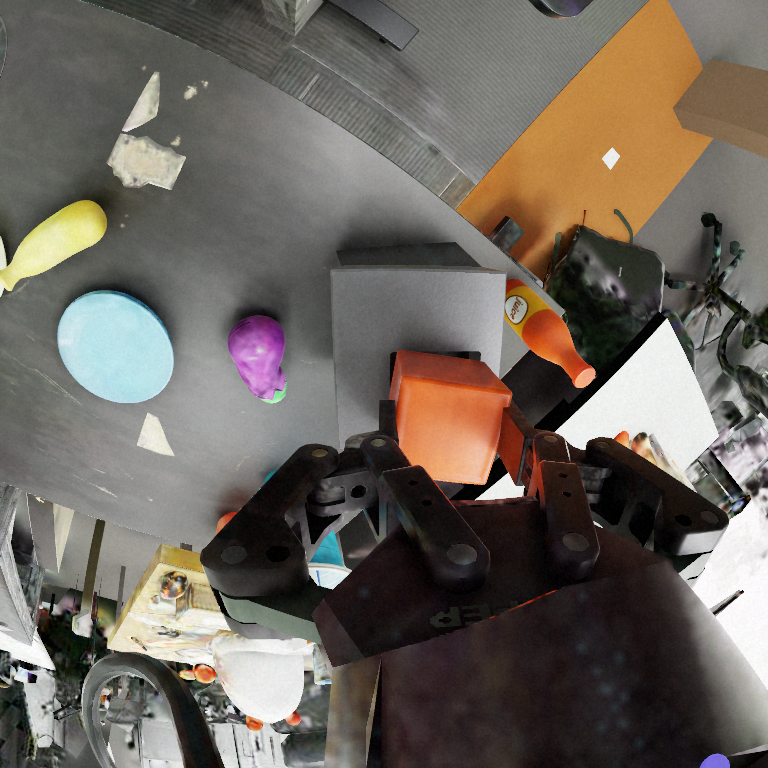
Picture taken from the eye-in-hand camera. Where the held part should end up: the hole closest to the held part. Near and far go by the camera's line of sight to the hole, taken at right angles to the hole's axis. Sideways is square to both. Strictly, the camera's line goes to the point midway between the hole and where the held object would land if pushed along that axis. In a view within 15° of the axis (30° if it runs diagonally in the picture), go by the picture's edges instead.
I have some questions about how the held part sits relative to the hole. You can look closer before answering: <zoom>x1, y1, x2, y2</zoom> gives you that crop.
<zoom>340, 290, 530, 480</zoom>
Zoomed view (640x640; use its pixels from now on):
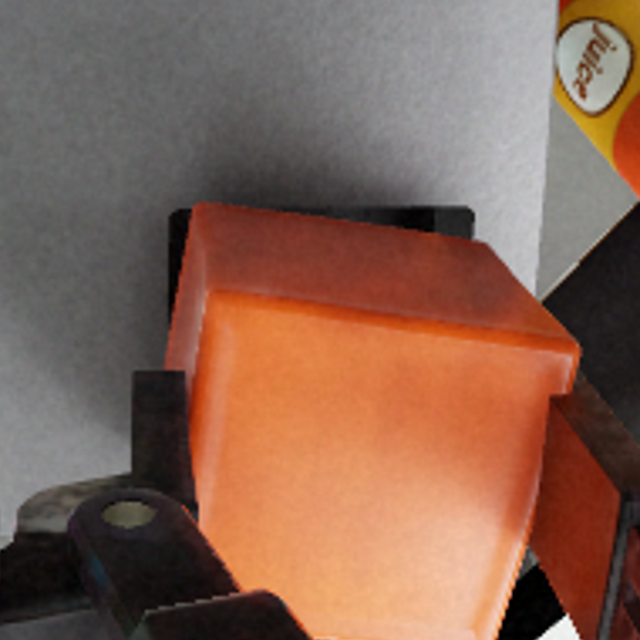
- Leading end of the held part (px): (316,357)
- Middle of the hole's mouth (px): (318,350)
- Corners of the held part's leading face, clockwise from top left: (191,195), (490,239), (425,501), (146,468)
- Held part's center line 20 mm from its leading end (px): (334,410)
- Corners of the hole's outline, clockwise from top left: (167,206), (475,207), (453,479), (166,484)
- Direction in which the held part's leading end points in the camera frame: [-0.01, -0.35, 0.94]
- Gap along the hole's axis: 2.0 mm
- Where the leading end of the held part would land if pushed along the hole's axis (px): (314,352)

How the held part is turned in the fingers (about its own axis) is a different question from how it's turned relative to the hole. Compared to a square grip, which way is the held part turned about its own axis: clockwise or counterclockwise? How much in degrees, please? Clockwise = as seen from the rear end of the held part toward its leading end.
9 degrees clockwise

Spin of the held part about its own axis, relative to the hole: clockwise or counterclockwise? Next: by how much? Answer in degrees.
9 degrees clockwise

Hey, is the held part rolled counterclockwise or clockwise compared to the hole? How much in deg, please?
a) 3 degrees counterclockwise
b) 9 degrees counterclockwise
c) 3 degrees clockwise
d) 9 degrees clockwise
d
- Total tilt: 1 degree
